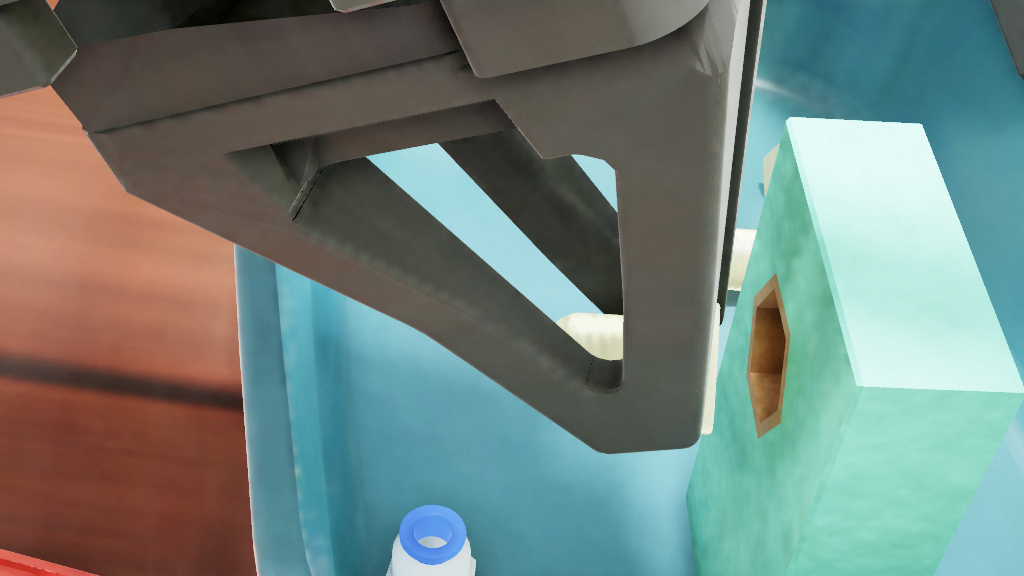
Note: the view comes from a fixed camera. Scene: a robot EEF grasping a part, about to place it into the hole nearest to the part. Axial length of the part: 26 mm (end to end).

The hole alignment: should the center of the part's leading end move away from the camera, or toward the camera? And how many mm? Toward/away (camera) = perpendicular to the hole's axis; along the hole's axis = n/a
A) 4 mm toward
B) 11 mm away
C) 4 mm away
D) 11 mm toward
B
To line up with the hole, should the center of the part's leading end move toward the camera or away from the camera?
Away
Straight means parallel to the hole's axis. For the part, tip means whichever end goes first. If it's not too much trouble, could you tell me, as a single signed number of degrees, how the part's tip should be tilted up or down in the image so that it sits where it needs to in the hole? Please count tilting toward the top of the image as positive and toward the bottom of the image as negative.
+1.5°
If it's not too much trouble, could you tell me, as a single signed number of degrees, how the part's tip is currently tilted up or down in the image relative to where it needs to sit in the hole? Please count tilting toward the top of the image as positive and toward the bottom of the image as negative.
-1.5°
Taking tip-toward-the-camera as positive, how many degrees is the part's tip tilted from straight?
11.7 degrees
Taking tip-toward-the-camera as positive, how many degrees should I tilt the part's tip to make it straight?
-11.7 degrees
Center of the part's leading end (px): (716,369)
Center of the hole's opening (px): (766,356)
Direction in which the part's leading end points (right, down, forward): [0.99, 0.06, -0.14]
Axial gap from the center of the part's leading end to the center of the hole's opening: 10 mm
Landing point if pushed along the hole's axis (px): (786,372)
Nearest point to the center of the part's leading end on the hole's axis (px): (700,354)
